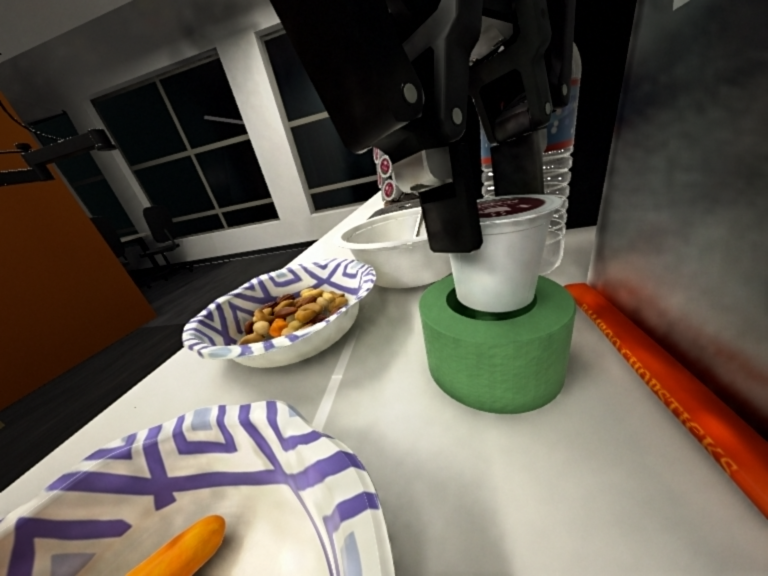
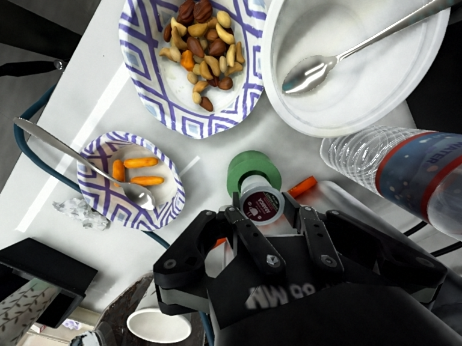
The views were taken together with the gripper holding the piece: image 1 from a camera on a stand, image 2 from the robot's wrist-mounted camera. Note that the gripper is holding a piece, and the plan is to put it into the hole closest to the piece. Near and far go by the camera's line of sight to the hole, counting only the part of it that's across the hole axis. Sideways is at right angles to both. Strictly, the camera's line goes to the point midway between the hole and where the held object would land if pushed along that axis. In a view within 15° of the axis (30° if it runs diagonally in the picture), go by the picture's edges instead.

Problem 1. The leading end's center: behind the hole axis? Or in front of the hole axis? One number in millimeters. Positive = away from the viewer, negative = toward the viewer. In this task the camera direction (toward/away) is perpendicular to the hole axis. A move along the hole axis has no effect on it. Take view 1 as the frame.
-0.1
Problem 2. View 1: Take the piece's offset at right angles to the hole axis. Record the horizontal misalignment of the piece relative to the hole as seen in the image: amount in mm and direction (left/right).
2.2 mm right
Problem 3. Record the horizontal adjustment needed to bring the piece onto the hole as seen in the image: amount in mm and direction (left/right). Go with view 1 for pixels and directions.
2.2 mm left
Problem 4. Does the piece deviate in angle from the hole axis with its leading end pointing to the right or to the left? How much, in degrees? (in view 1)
0 degrees
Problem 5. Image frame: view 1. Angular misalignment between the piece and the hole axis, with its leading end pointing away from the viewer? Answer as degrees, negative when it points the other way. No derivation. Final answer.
-1
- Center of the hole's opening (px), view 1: (488, 296)
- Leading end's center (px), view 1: (493, 294)
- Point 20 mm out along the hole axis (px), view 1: (487, 261)
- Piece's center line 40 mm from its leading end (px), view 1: (493, 216)
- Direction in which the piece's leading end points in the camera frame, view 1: [0.19, 0.89, 0.42]
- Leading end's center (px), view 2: (254, 186)
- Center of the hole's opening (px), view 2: (253, 185)
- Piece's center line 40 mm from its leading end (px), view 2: (260, 204)
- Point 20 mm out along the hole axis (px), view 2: (256, 193)
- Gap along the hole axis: 1.2 mm
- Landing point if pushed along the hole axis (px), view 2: (254, 186)
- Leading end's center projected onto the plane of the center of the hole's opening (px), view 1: (493, 296)
